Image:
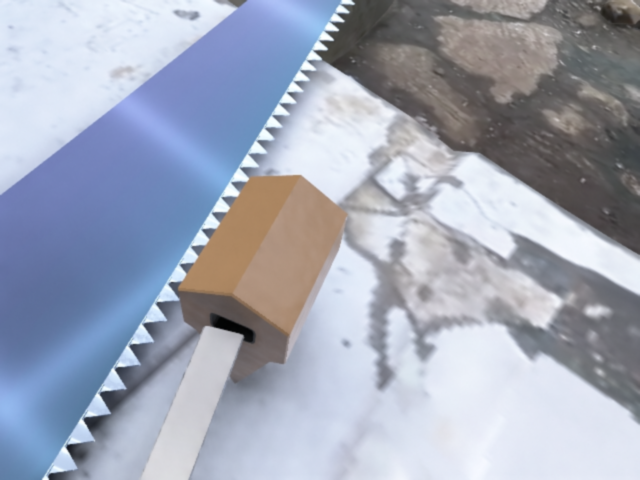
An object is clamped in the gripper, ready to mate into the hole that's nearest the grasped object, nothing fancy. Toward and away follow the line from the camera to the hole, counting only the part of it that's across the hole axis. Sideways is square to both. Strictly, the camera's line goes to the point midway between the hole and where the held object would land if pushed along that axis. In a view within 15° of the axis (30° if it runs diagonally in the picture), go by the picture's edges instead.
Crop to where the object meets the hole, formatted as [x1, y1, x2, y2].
[100, 260, 320, 480]
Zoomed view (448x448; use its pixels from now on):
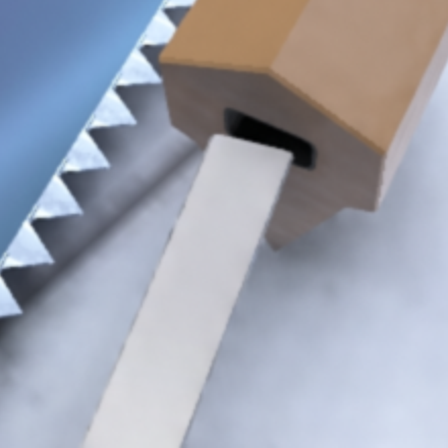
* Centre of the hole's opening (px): (270, 139)
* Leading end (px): (252, 148)
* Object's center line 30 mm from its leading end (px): (149, 407)
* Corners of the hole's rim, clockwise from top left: (226, 107), (312, 143), (312, 171), (229, 136)
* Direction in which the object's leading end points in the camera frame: [0.26, -0.80, 0.54]
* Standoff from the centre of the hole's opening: 4.5 mm
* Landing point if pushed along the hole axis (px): (270, 116)

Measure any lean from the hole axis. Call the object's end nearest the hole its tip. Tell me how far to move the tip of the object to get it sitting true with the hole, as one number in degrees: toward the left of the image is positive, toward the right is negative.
-7°

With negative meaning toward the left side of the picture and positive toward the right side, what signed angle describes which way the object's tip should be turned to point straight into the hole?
+7°

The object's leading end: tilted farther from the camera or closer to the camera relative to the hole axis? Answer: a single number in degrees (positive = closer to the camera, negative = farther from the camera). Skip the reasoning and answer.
1

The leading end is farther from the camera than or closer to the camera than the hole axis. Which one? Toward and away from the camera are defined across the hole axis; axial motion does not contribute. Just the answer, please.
Closer

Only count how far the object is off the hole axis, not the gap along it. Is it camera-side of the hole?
Yes.
